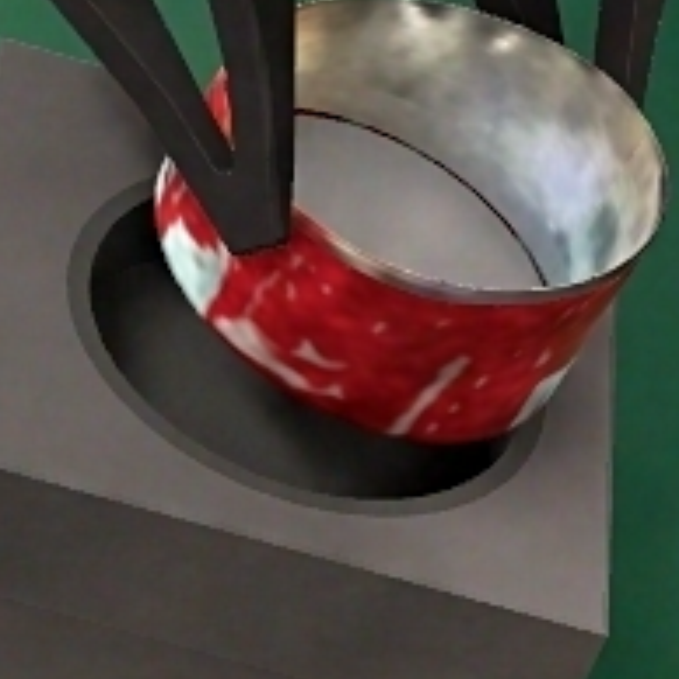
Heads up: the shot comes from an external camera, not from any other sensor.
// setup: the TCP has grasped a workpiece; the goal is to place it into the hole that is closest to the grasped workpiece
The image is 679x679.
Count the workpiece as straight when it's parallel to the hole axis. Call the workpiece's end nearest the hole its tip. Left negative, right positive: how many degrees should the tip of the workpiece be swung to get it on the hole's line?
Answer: 7°
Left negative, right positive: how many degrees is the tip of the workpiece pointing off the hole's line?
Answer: -7°
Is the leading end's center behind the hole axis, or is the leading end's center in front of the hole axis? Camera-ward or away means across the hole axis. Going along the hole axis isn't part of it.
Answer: Behind
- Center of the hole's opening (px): x=308, y=336
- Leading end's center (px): x=358, y=274
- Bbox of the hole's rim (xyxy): [89, 181, 522, 500]
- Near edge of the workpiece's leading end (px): x=301, y=408
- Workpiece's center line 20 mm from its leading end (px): x=404, y=202
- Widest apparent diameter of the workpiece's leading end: 452 px
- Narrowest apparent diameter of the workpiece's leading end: 272 px
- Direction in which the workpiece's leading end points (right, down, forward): [-0.39, 0.62, 0.68]
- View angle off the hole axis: 51°
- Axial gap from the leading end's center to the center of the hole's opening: 6.6 mm
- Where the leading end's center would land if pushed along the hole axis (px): x=347, y=300
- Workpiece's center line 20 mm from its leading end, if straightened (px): x=392, y=196
